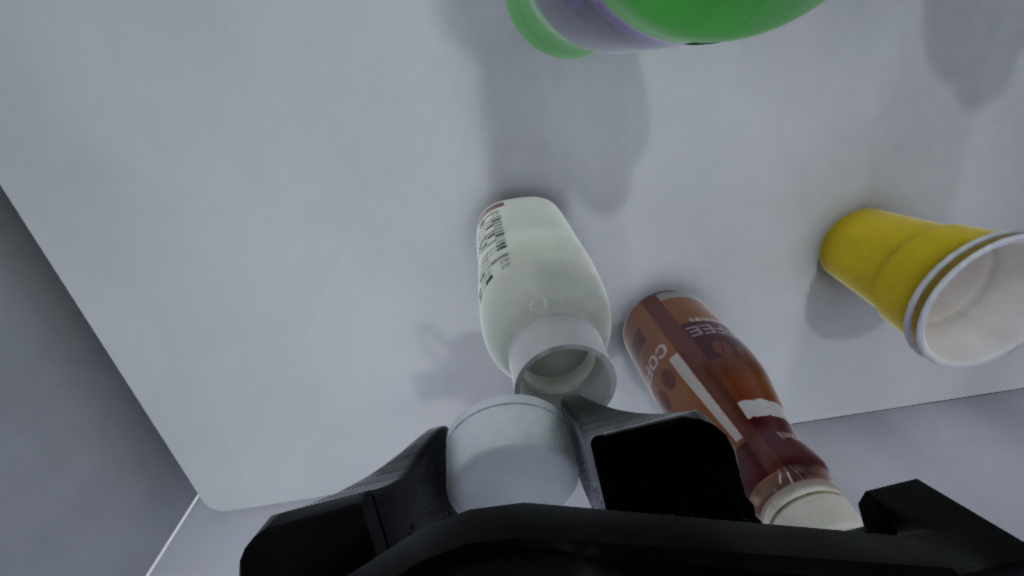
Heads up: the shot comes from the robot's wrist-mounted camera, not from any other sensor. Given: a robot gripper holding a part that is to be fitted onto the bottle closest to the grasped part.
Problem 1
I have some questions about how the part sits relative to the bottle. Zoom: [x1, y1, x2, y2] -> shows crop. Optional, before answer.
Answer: [330, 176, 730, 576]
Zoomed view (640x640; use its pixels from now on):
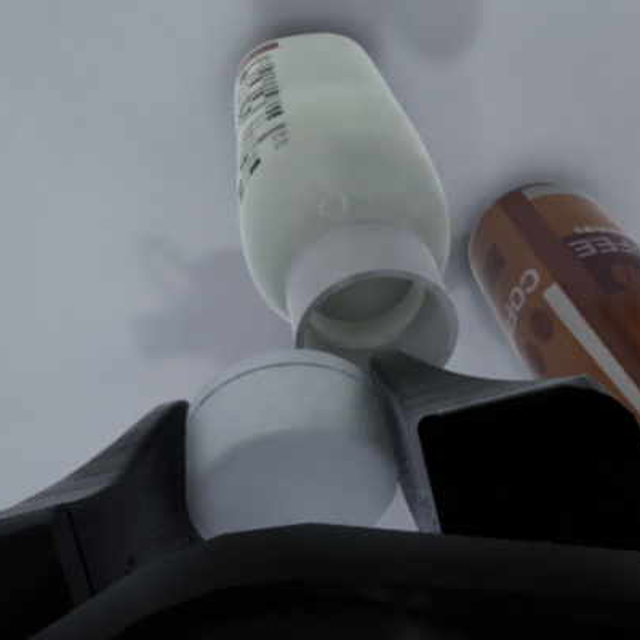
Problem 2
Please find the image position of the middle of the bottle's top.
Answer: (377, 339)
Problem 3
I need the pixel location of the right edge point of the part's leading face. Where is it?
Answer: (380, 402)
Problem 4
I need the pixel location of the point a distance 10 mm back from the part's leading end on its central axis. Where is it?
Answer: (289, 464)
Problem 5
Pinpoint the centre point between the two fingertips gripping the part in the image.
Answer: (289, 426)
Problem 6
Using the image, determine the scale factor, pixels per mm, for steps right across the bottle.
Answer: 5.0
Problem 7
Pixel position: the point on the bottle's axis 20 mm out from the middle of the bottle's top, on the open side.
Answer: (399, 411)
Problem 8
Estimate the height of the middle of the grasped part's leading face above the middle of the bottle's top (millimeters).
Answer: 7.0 mm
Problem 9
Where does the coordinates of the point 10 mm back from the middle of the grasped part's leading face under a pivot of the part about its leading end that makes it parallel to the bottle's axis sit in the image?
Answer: (288, 462)
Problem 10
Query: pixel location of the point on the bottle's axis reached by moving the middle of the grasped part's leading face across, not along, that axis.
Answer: (384, 362)
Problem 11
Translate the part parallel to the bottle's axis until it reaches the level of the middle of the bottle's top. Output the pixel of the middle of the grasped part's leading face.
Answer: (281, 397)
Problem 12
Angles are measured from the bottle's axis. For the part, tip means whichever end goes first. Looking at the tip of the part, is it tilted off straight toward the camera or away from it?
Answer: Toward
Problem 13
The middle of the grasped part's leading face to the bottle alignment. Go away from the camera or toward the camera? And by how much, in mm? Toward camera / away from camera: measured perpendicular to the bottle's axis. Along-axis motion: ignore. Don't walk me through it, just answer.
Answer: Toward, 10.4 mm
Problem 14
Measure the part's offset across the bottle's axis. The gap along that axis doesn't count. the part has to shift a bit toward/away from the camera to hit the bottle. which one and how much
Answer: toward, 10.4 mm
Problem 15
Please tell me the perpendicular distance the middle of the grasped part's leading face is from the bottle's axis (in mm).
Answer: 23.8 mm
